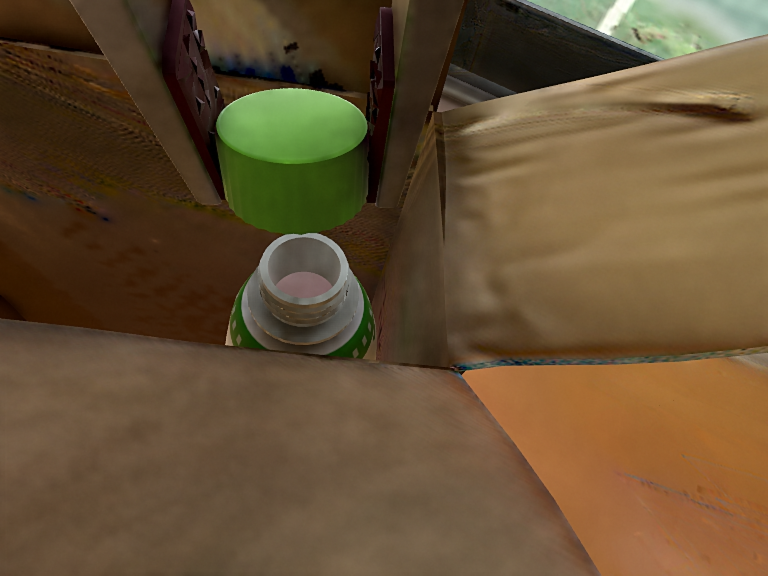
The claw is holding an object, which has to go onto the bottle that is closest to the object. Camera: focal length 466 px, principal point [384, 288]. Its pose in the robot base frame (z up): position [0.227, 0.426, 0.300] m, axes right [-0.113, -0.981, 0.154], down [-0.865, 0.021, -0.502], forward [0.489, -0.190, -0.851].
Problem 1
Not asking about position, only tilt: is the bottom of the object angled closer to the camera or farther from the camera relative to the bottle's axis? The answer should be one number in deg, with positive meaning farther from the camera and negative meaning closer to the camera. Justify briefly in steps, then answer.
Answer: If it were straight, the object would be seen about 42° from end-on
It's seen about 54° from end-on
Its back end leans 54 - 42 = 12° farther from the camera, so its bottom points closer to the camera
Final answer: -12
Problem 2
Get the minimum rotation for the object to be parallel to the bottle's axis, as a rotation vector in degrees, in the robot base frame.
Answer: [3, -12, 0]
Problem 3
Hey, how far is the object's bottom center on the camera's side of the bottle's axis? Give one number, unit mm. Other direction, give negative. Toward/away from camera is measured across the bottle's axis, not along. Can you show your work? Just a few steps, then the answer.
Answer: Bottom at [298, 188], bottle at [304, 266]
Gap along the axis ≈ 32.5 mm
Pushed straight on, it lands at [298, 266]
Its miss has a component of 0.0 px closer to the camera
Scale that way ≈ 2.96 px/mm
Offset = 0.0 / 2.96 = 0.0 mm
Final answer: 0.0
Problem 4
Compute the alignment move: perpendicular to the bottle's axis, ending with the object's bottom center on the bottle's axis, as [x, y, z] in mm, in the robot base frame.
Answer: [0.0, -1.8, 0.0]
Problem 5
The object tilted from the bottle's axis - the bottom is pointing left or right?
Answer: right
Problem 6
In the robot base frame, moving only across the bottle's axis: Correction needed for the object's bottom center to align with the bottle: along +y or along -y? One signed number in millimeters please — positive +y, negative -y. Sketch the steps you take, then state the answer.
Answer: Move right ≈ 1.8 mm, along [-0.03, -1.00, 0.00]
Move farther from the camera ≈ 0.0 mm, along [1.00, -0.03, 0.00]
y: 1.8 × -1.0 + 0.0 × -0.03 = -1.8 mm
Final answer: -1.8
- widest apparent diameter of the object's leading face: 143 px
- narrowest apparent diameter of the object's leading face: 84 px
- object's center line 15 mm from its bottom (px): [293, 126]
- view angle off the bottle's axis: 33°
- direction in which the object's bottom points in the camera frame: [-0.08, 0.67, 0.74]
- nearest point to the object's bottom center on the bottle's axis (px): [306, 188]
